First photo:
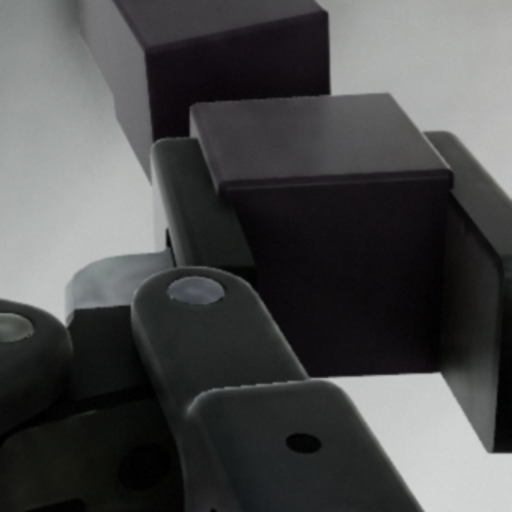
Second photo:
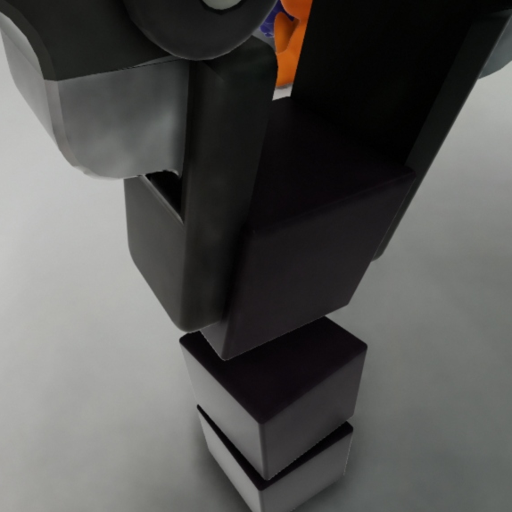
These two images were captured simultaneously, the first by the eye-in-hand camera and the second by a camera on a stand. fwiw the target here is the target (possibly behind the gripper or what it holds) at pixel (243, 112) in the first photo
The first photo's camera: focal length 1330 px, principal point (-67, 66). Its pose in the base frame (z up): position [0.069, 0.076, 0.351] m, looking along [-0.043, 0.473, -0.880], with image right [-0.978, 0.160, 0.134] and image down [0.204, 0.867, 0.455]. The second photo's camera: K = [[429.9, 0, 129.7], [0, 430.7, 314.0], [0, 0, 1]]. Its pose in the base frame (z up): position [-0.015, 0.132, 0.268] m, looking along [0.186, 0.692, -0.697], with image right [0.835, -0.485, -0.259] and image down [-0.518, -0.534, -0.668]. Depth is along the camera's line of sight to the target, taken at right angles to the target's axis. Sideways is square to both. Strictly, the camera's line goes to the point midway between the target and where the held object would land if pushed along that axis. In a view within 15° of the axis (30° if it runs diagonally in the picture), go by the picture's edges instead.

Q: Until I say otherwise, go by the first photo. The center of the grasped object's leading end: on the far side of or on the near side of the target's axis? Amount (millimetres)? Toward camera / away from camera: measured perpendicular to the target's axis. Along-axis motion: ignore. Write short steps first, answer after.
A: The first photo: leading end at (289, 187), target at (243, 112)
The second photo: leading end at (242, 283), target at (266, 340)
Let g be the gap along the axis, d the offset away from the first photo's camera, and s the offset to the right in the first photo
s ≈ -0.7 mm
In the first photo it looks 11.3 mm out along the axis: 0.59 g + 0.81 d = 11.3
In the second photo it looks -3.4 mm across the axis (right is positive): -0.91 d - 0.42 s = -3.4
Solving: g = 13.6 mm, d = 4.1 mm
Answer: Far side, 4.1 mm

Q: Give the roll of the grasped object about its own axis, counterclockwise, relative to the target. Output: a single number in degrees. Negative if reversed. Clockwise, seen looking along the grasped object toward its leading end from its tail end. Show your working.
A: Across its leading end, its midline runs from (190, 192) to (389, 182)
Matched to the target, that would run from (190, 200) to (389, 174)
So it's rolled about 5° clockwise
Answer: -5

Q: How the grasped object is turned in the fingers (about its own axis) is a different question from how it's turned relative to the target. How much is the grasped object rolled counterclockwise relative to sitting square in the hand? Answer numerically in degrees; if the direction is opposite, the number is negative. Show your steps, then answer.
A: Across its leading end, its midline runs from (190, 192) to (389, 182)
Square in the fingers, that would run from (190, 190) to (389, 184)
So it's rolled about 1° counterclockwise
Answer: 1

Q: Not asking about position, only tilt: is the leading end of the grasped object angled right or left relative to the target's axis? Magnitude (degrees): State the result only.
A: Right, 4 deg

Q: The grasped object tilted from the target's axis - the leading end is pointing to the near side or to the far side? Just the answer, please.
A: Far side
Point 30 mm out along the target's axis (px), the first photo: (329, 236)
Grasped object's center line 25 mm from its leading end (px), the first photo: (334, 279)
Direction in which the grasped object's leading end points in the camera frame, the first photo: [0.05, -0.33, 0.94]
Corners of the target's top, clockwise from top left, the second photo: (175, 337), (270, 276), (371, 344), (260, 424)
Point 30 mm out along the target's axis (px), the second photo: (258, 213)
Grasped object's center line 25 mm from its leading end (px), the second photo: (272, 154)
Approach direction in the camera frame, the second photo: [0.26, 0.67, 0.70]
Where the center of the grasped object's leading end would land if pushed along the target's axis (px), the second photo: (248, 332)
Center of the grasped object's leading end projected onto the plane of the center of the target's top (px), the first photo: (252, 134)
